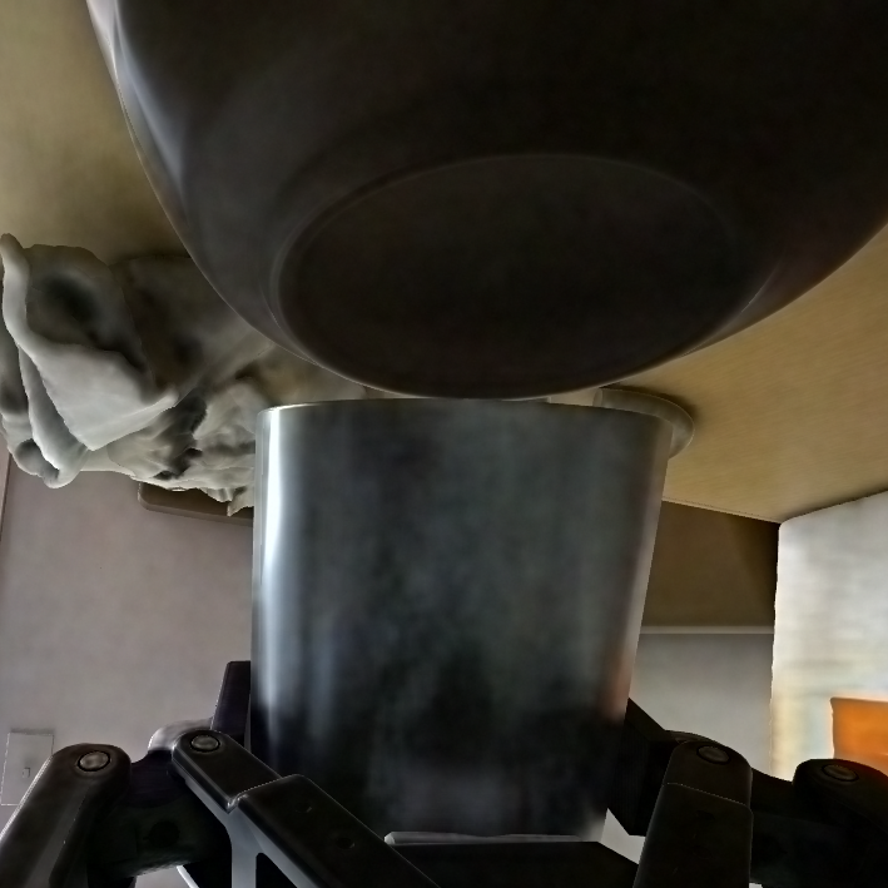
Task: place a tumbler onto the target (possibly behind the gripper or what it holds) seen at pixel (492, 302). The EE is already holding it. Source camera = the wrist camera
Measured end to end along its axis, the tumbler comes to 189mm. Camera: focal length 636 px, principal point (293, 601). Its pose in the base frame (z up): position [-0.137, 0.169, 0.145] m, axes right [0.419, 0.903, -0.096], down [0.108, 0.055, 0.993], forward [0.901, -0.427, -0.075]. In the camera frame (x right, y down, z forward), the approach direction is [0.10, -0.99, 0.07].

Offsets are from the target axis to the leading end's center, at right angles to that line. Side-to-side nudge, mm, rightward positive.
7 mm
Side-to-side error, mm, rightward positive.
-7 mm
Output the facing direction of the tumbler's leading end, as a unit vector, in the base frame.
[-0.26, 0.07, -0.96]
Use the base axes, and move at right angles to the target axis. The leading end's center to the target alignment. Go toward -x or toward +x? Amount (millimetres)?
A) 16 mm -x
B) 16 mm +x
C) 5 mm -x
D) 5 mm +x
B
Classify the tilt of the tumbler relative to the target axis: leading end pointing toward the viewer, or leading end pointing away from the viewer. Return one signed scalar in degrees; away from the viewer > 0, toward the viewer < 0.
-15
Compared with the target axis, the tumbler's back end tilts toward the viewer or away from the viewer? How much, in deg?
15° away
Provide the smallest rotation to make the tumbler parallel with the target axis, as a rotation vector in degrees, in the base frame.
[-4, -15, 0]
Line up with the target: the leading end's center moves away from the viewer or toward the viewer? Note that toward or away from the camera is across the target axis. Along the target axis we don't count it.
Away
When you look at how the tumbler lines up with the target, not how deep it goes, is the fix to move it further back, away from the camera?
Yes
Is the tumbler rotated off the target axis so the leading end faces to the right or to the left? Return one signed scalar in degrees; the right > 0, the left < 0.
1
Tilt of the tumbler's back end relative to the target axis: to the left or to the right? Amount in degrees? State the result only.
1° left
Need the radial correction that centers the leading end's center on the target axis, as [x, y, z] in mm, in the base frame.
[15.7, 3.9, 0.0]
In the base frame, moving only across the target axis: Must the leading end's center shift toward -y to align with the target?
No
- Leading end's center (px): (450, 423)
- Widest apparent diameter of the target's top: 437 px
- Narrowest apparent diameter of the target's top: 233 px
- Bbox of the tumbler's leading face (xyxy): [257, 397, 673, 438]
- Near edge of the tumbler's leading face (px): (444, 397)
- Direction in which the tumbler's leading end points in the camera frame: [0.05, -0.98, -0.19]
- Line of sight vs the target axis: 60°
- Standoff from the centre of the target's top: 34 mm
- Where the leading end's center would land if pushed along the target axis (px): (463, 265)
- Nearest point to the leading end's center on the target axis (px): (481, 447)
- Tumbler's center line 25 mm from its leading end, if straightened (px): (441, 542)
